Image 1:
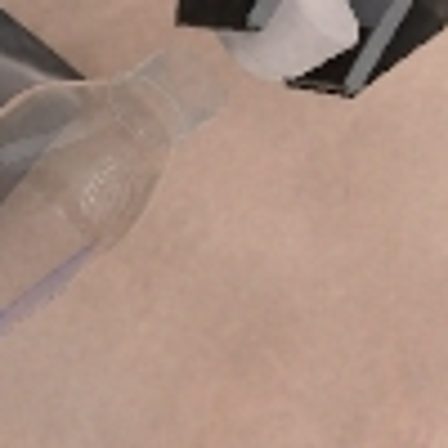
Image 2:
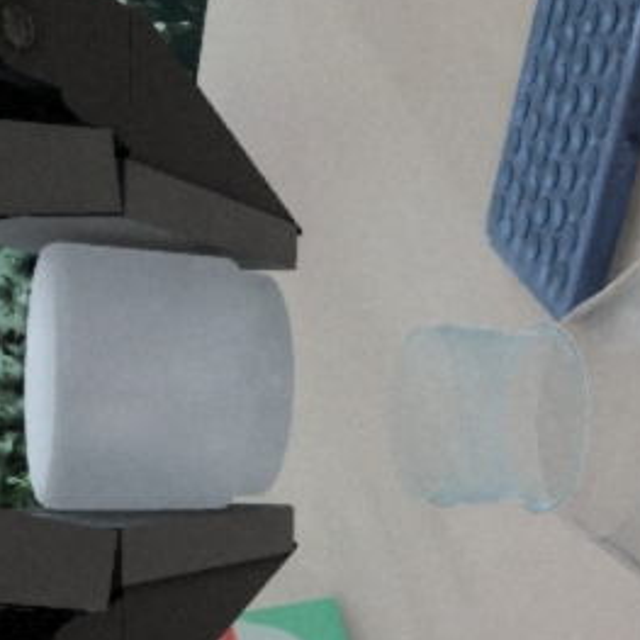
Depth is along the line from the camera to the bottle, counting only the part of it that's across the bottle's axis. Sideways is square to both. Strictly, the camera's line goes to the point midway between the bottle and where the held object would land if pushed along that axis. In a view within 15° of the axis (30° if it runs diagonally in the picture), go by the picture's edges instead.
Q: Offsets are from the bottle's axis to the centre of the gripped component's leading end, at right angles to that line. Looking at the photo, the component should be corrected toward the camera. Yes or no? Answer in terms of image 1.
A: No
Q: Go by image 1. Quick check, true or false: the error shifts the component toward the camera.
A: True
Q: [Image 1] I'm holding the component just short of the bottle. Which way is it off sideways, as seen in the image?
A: Left.
